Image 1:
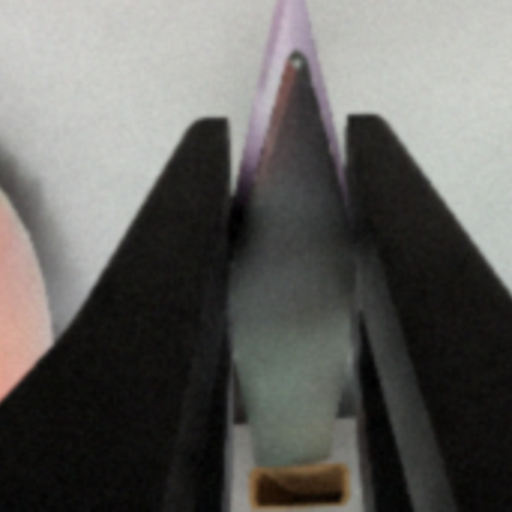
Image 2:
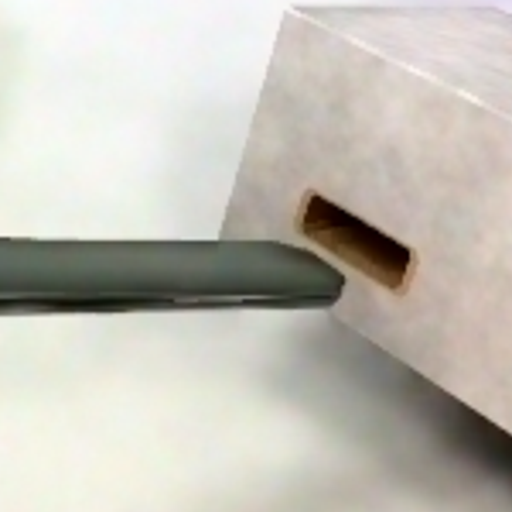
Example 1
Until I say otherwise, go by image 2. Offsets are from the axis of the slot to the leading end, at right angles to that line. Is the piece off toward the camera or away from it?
away
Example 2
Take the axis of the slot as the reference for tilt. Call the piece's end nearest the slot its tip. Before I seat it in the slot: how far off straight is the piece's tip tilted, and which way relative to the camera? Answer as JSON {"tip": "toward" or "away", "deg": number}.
{"tip": "toward", "deg": 12}
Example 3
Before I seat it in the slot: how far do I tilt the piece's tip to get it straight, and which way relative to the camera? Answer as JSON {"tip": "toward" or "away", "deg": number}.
{"tip": "away", "deg": 12}
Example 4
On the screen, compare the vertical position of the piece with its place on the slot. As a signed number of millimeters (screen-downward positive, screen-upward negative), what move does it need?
-2.3 mm
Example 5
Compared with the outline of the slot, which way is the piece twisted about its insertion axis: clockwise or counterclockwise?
It's twisted counterclockwise.
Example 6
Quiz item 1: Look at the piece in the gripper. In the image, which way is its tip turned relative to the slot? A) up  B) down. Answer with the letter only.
B
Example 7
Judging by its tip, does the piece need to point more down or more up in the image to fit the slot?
up
